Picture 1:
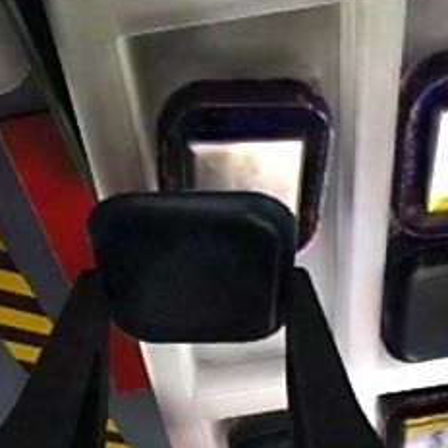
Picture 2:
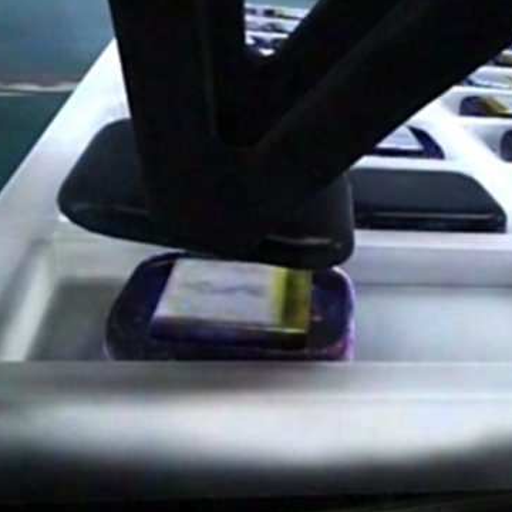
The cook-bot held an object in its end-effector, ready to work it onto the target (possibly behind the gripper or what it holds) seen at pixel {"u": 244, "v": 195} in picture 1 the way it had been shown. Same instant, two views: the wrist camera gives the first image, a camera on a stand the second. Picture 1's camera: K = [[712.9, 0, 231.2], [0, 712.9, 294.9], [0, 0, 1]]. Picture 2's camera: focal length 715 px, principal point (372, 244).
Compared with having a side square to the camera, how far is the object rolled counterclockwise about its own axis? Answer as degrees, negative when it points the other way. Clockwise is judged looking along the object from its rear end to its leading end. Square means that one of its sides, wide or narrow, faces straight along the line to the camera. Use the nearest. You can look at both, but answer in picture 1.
+4
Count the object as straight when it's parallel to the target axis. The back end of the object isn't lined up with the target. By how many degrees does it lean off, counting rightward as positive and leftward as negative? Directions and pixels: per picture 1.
-7°
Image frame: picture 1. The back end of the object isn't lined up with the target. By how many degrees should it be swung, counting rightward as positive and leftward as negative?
+7°
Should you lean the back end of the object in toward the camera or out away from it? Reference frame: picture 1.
toward
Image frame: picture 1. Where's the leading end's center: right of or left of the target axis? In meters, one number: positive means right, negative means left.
-0.0126
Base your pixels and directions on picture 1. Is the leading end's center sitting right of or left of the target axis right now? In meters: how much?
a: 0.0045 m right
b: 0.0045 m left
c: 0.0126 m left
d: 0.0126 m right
c
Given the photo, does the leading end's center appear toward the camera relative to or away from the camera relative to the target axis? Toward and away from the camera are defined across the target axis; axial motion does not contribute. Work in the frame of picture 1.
Toward
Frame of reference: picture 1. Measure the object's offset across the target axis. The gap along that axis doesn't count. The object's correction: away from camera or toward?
Away from the camera.
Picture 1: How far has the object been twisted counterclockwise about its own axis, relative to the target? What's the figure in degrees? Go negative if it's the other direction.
+2
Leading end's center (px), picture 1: (195, 272)
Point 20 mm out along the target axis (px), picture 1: (256, 255)
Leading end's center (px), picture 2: (219, 192)
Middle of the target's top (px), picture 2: (237, 290)
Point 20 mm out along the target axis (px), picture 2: (240, 198)
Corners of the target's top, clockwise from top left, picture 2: (176, 254), (312, 264), (308, 331), (147, 321)
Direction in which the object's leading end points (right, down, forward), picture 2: [-0.25, 0.83, 0.50]
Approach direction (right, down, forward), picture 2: [-0.11, 0.90, 0.43]
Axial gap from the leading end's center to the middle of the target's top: 0.0261 m
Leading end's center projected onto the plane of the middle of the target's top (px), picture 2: (217, 323)
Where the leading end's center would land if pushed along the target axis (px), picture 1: (186, 191)
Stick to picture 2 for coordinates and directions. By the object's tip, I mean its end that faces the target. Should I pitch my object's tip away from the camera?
No.
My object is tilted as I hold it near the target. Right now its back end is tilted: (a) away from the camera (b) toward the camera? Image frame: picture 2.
b
